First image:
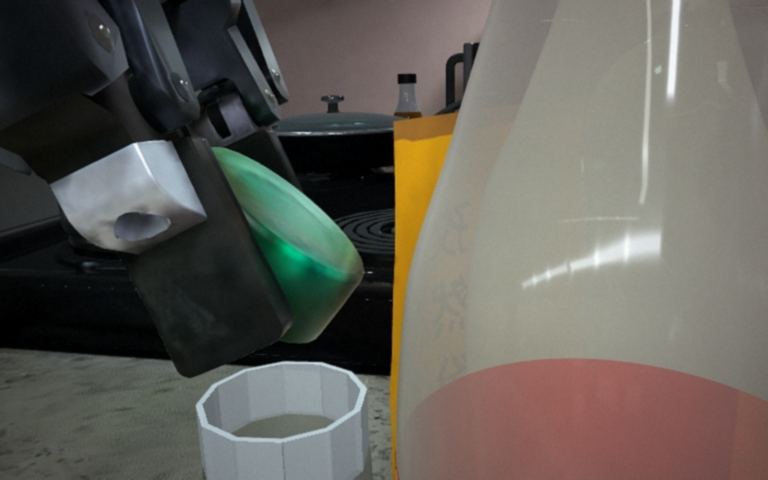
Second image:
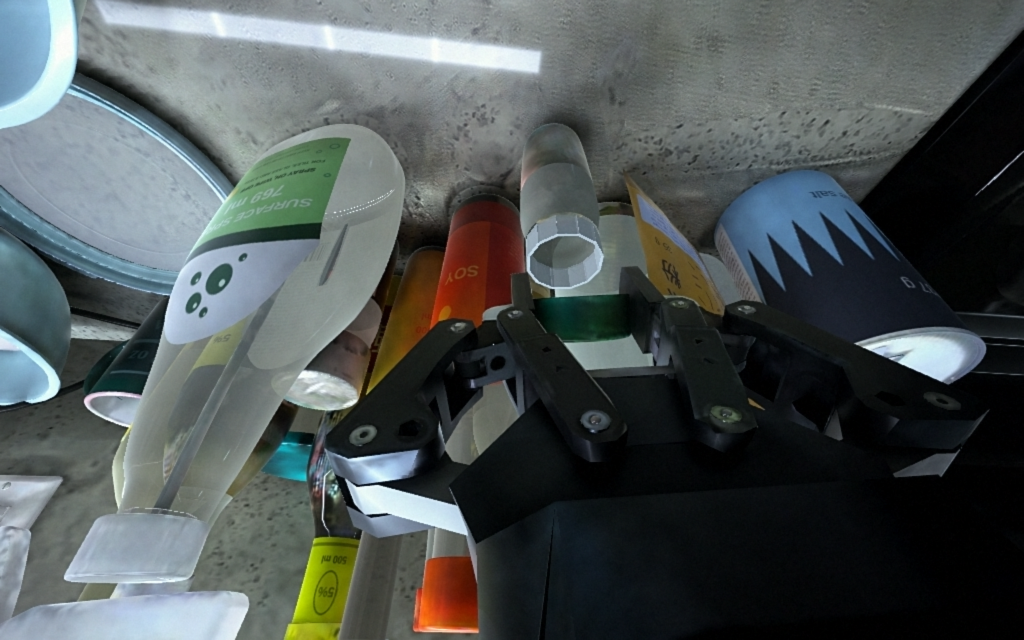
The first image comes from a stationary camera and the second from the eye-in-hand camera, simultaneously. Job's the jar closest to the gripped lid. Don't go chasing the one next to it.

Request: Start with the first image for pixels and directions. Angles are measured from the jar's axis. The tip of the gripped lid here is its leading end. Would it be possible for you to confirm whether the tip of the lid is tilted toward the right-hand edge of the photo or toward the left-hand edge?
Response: It is tilted toward the left-hand edge.
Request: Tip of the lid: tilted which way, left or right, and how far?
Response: 39° to the left
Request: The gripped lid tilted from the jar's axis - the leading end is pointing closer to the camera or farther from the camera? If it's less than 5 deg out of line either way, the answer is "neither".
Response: farther
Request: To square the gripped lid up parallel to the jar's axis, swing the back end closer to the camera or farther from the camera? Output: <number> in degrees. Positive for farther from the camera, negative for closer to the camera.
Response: 11
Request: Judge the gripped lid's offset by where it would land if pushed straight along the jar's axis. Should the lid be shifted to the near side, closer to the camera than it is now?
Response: Yes
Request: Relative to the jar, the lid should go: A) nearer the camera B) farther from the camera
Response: A
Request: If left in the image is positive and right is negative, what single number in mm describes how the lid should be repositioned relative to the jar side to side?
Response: -6.8 mm
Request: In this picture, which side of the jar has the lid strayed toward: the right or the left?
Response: It has strayed toward the left.
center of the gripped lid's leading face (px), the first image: [240, 273]
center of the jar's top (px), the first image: [282, 396]
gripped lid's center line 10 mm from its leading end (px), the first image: [268, 238]
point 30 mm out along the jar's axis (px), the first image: [272, 264]
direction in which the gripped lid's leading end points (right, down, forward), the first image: [-0.62, 0.76, 0.19]
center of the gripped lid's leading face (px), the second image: [577, 294]
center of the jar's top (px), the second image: [564, 263]
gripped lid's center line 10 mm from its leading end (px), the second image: [578, 318]
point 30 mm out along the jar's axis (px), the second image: [570, 312]
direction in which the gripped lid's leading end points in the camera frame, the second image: [-0.07, -1.00, -0.03]
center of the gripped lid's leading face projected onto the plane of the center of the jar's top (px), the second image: [571, 250]
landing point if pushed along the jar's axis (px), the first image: [250, 390]
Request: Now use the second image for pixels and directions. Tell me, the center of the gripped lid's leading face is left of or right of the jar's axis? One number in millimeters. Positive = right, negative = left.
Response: 3.8
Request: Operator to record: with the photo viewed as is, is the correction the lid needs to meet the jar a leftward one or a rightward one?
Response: Leftward
